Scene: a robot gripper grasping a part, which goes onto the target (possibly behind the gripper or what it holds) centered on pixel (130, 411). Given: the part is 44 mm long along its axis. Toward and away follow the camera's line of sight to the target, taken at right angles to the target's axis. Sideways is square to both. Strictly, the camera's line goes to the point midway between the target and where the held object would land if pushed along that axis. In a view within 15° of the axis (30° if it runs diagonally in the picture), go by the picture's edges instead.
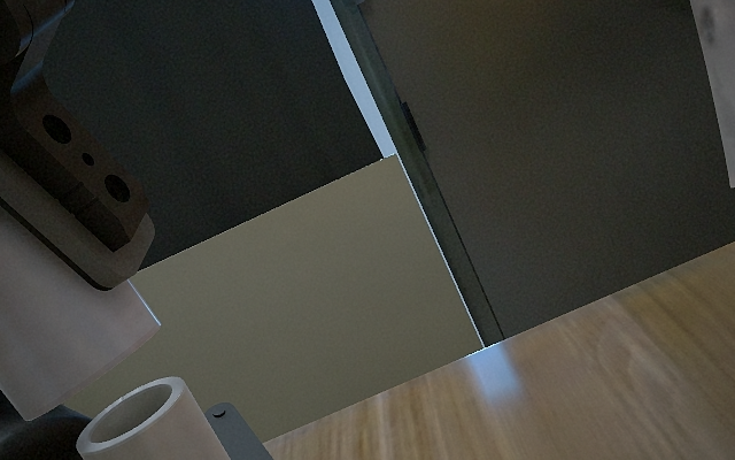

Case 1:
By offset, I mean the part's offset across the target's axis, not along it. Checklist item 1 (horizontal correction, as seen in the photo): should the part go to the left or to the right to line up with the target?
Right
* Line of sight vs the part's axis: 85°
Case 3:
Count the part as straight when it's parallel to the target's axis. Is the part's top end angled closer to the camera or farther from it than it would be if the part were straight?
It's angled farther from the camera.
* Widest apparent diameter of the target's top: 126 px
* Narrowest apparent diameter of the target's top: 37 px
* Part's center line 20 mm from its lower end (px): (41, 297)
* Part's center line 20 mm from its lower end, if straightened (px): (48, 293)
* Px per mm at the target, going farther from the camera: 1.4
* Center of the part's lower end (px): (96, 371)
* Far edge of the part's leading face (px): (94, 365)
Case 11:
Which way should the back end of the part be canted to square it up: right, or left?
It should be canted right.
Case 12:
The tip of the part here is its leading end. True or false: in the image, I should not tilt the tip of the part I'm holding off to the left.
False
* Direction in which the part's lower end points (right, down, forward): [0.55, 0.83, 0.14]
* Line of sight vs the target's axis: 72°
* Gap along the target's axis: 13 mm
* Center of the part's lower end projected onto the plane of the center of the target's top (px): (126, 418)
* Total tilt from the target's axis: 11°
